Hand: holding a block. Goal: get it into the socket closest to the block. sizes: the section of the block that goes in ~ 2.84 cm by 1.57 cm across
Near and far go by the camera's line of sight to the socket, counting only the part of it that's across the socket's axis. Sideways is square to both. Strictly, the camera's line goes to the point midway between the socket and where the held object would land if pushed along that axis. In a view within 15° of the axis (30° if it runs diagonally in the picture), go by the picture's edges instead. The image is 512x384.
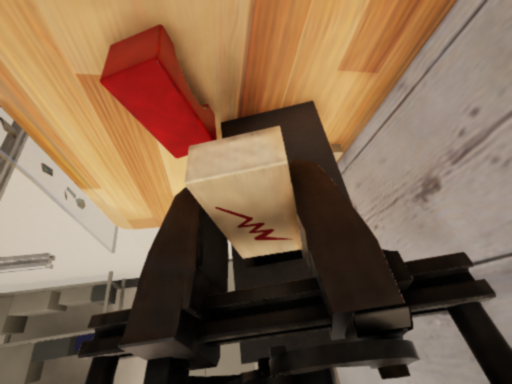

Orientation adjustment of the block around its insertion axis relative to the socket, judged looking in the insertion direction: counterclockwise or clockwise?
counterclockwise

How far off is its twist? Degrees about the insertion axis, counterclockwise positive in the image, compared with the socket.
-2

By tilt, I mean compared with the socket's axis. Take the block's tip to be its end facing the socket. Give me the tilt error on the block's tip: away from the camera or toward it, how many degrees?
Toward the camera, 7°

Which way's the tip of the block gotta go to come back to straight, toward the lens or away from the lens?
Away
